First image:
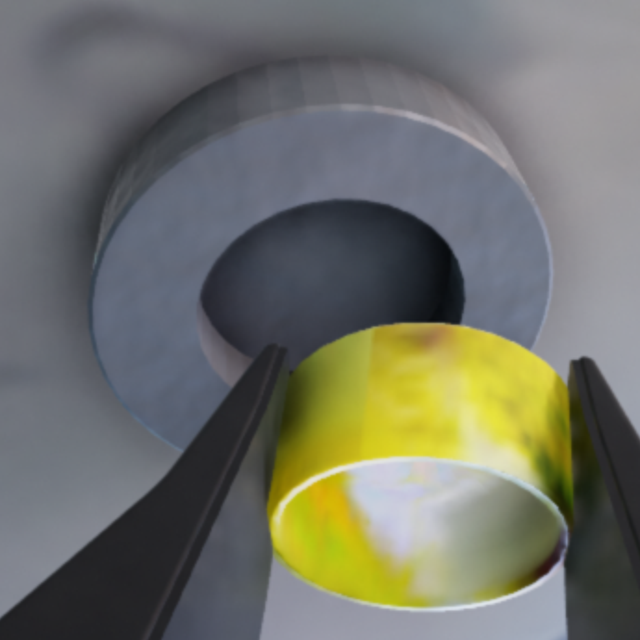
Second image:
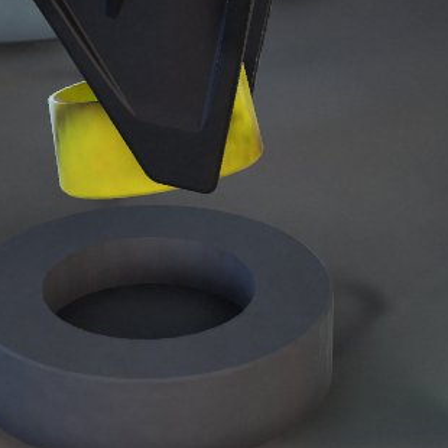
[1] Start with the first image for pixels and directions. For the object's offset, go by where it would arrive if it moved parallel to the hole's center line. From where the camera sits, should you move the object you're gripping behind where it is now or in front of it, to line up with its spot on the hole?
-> Behind

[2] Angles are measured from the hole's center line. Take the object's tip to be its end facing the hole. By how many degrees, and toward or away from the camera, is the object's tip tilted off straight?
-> 9 degrees, toward the camera.

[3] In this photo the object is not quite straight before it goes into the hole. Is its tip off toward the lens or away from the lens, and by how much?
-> Toward the lens, 9°

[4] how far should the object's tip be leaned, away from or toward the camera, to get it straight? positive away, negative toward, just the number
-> +9°

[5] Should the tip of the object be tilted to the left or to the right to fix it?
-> The tip should be tilted to the left.

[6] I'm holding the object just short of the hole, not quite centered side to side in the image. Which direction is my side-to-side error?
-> Rightward.

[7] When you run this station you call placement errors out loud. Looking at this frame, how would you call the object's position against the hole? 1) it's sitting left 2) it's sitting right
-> 2
